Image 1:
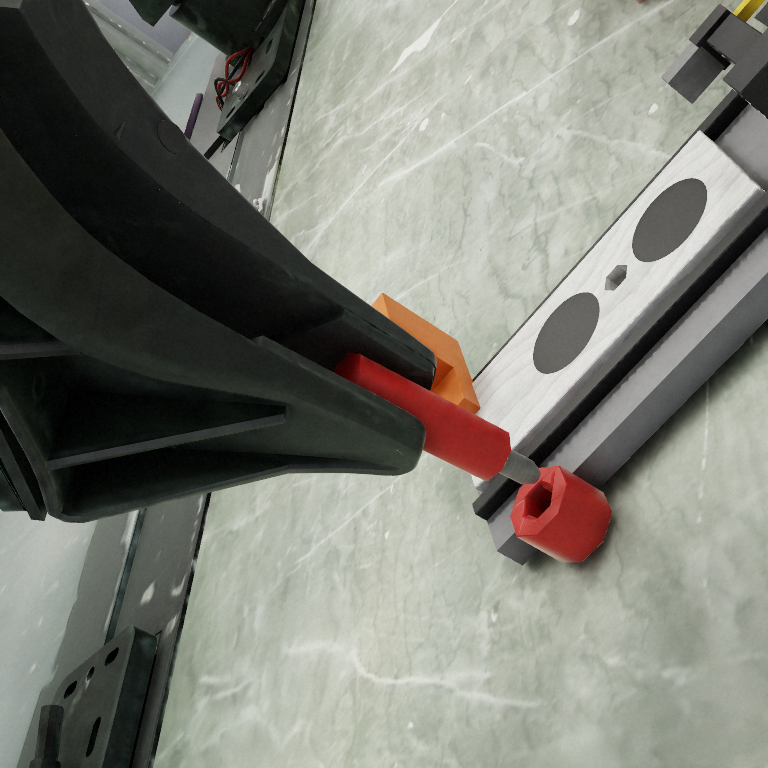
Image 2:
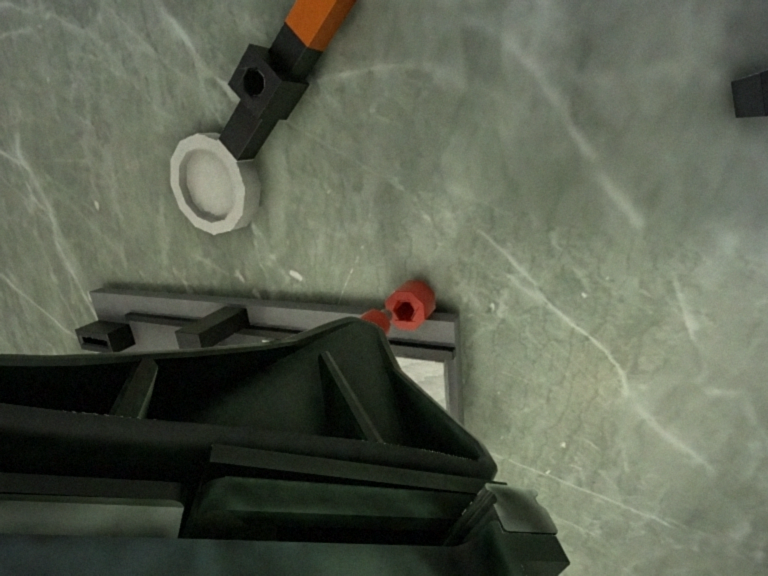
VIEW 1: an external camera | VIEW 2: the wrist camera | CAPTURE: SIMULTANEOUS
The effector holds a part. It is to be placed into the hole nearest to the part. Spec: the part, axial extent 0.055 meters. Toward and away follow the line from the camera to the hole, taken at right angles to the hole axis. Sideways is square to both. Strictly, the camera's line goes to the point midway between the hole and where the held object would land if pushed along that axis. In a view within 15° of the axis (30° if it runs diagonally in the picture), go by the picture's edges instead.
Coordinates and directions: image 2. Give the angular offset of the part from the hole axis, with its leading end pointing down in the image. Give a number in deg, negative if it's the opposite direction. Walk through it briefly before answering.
Leading end at [388, 313]
10 mm back along its center line: [379, 321]
If it were straight, that would be at [378, 323]
The difference has a component of 0.6 px up in the image
At about 2.47 px/mm, that's 0.6 / 2.47 = 0.2 mm
Its rear end leans asin(0.2 / 10) = 1° that way, so its leading end points down in the image
=> 1
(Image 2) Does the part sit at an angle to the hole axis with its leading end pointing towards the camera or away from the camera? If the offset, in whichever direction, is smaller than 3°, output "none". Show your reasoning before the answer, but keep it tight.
If it were straight, the part would be seen about 34° from end-on
It's seen about 29° from end-on
Its rear end leans 34 - 29 = 5° towards the camera, so its leading end points away from the camera
=> Away
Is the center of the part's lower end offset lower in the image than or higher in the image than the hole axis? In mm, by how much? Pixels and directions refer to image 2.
3.9 mm higher
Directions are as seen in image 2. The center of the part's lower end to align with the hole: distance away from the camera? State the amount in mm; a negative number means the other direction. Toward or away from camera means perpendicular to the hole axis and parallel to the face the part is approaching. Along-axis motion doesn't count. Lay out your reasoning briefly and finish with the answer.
Image 2: leading end at [388, 313], hole at [404, 310]
Image 1: leading end at [535, 476], hole at [537, 500]
Let g be the gap along the axis, d the offset away from image 2's camera, and s the offset downward in image 2
s ≈ -3.9 mm
In image 2 it looks 5.6 mm out along the axis: 0.53 g + 0.85 d + 0.02 s = 5.6
In image 1 it looks 3.1 mm out along the axis: 0.84 g + 0.19 d + 0.52 s = 3.1
Solving: g = 5.3 mm, d = 3.3 mm
=> -3.3
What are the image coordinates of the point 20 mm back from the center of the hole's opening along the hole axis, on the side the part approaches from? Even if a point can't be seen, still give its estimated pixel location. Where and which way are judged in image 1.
[473, 462]
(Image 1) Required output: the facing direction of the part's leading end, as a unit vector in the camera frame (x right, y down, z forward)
[0.79, 0.41, 0.45]
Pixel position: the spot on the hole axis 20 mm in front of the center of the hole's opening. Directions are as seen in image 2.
[385, 330]
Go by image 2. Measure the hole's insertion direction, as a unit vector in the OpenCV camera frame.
[0.41, -0.33, 0.85]
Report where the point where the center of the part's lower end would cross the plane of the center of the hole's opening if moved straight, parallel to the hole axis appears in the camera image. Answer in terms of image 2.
[393, 309]
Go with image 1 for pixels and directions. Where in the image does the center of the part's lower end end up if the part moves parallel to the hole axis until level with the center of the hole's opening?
[552, 487]
